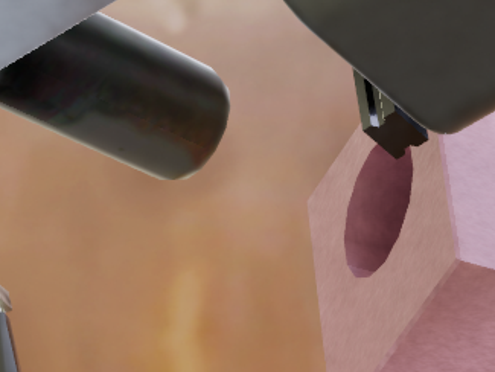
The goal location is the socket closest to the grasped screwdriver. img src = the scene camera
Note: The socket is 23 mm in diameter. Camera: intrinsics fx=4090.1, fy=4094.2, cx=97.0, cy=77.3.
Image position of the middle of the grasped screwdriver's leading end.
(204, 131)
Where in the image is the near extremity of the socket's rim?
(406, 213)
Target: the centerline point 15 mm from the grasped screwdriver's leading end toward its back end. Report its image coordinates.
(121, 94)
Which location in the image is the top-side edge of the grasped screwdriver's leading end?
(224, 80)
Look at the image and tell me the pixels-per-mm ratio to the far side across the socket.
2.6
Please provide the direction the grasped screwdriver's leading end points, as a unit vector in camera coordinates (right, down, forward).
[0.82, 0.36, 0.45]
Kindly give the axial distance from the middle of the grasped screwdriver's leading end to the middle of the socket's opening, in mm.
33.2
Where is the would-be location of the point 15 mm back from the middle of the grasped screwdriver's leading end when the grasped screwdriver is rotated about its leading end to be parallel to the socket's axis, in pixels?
(111, 106)
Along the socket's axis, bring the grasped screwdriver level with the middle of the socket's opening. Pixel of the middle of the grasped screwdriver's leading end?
(405, 187)
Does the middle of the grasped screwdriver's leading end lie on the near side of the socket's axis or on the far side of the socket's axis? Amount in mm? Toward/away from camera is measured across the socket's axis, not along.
8.2 mm to the near side
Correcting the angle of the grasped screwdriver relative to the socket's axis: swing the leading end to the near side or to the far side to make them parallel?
Near side
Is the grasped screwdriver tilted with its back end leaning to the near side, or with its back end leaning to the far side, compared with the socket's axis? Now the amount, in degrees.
8.2 degrees to the near side
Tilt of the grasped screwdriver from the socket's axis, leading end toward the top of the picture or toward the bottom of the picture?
Down
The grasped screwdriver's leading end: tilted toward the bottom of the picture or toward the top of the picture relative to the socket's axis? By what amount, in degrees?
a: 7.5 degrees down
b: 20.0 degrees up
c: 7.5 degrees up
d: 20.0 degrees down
a
